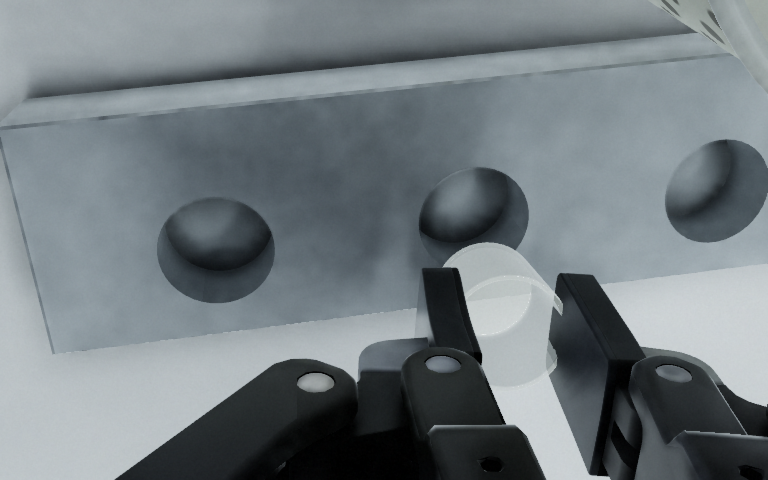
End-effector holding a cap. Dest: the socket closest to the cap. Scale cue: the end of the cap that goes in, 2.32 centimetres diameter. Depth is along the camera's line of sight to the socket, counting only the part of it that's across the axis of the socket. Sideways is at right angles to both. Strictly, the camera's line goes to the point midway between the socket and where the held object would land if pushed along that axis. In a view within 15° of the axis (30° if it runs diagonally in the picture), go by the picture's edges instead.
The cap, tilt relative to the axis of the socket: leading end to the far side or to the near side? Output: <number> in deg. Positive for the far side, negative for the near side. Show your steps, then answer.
Leading end at (484, 290)
20 mm back along its center line: (500, 319)
If it were straight, that would be at (509, 333)
The difference has a component of 15.5 px to the near side
At about 4.27 px/mm, that's 15.5 / 4.27 = 3.6 mm
Its tail end leans asin(3.6 / 20) = 10° that way, so its leading end points to the far side
Answer: +10

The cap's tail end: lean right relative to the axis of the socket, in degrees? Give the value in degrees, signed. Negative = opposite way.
0

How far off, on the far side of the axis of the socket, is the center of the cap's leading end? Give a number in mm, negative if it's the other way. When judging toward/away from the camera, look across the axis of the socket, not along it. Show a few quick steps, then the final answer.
Leading end at (484, 290), socket at (474, 220)
Gap along the axis ≈ 4.4 mm
Pushed straight in, it lands at (480, 282)
Its miss has a component of 55.7 px to the far side
Scale that way ≈ 3.99 px/mm
Offset = 55.7 / 3.99 = 14.0 mm
Answer: +14.0
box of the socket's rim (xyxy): [418, 167, 528, 272]
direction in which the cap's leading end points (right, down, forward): [-0.04, -0.24, 0.97]
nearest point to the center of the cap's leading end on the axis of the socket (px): (479, 228)
